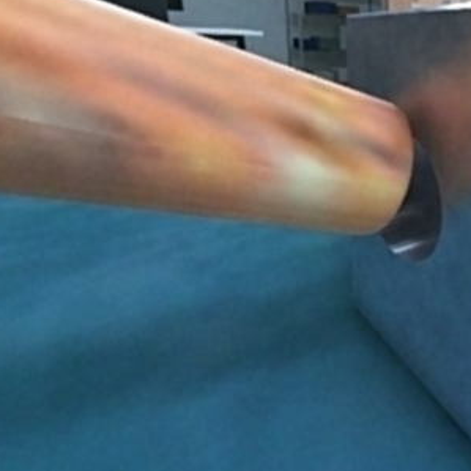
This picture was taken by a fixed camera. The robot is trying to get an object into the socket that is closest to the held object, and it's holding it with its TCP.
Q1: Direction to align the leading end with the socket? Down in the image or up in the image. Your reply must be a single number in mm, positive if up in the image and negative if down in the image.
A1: -6

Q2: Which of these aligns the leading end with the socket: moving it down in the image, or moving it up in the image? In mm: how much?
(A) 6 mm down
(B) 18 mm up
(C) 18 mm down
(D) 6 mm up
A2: A

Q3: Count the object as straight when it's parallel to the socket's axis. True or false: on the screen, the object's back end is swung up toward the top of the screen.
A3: True

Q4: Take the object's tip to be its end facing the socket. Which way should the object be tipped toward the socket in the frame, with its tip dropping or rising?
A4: rising

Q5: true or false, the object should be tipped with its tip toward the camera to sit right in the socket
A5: true

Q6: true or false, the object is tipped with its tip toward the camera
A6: false

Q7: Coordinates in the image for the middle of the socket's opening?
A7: [398, 195]

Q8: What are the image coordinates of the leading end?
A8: [375, 170]

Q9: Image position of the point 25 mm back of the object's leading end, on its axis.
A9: [242, 139]

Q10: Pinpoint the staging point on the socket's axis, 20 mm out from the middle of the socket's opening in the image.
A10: [302, 217]

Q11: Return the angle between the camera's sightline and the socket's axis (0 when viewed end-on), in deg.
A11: 59

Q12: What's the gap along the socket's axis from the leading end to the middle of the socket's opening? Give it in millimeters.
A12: 4 mm

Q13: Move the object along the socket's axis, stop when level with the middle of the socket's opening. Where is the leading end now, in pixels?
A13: [394, 166]

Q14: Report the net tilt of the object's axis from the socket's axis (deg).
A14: 20
